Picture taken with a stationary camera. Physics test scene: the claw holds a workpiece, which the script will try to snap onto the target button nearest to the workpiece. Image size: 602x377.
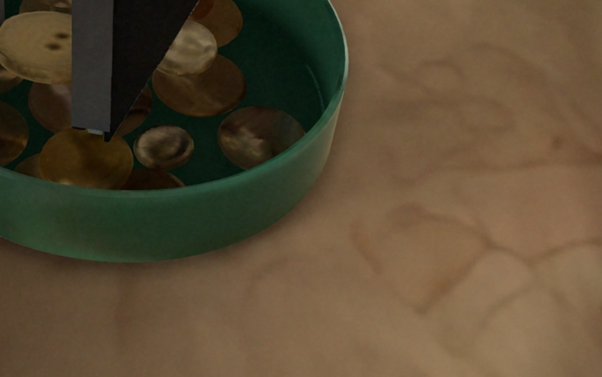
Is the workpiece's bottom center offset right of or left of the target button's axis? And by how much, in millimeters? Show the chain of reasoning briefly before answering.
Bottom at [53, 57], target button at [91, 94]
Gap along the axis ≈ 9.9 mm
Pushed straight on, it lands at [59, 96]
Its miss has a component of 32.2 px left
Scale that way ≈ 5.51 px/mm
Offset = 32.2 / 5.51 = 5.8 mm
=> Left, 5.8 mm
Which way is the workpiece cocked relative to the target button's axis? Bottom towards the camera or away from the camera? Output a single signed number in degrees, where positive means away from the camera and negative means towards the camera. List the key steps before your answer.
If it were straight, the workpiece would be seen about 49° from end-on
It's seen about 54° from end-on
Its upper end leans 54 - 49 = 5° away from the camera, so its bottom points towards the camera
=> -5
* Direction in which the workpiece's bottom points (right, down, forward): [-0.23, 0.67, 0.71]
